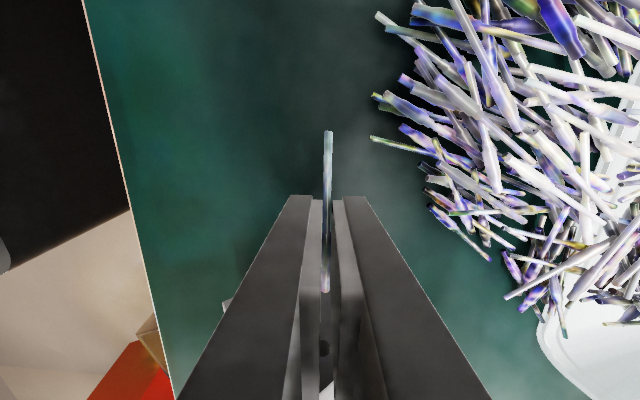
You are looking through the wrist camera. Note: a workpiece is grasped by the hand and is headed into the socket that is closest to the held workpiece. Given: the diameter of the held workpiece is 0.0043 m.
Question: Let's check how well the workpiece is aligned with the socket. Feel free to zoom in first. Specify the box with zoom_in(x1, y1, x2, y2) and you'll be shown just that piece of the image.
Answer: zoom_in(210, 210, 400, 400)
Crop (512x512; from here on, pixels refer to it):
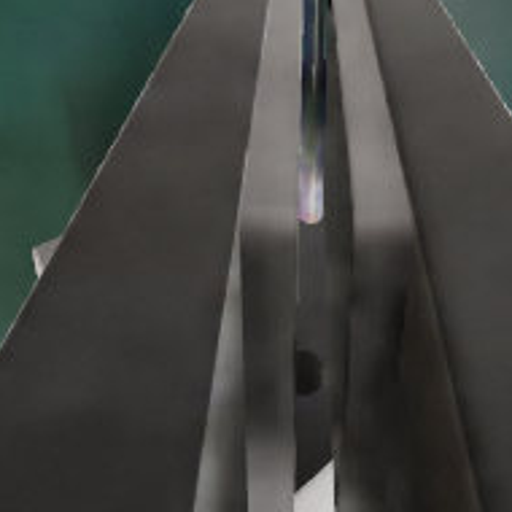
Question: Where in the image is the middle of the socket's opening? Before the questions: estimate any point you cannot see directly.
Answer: [302, 372]
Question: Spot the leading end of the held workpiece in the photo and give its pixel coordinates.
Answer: [310, 216]
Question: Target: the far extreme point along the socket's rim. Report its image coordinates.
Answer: [303, 350]
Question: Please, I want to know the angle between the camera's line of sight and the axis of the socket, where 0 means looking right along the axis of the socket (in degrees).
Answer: 33
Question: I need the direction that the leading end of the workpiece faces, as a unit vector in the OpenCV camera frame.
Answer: [-0.01, 0.95, 0.31]
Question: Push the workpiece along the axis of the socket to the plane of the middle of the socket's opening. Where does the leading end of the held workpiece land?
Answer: [306, 308]
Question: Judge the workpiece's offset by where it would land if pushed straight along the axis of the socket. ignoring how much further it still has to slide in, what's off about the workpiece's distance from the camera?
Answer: it's too far
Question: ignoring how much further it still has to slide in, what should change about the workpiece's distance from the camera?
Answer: make it closer
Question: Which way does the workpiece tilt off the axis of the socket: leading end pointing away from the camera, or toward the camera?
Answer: toward
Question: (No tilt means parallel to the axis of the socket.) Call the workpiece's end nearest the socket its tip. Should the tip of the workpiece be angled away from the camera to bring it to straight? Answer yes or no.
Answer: yes
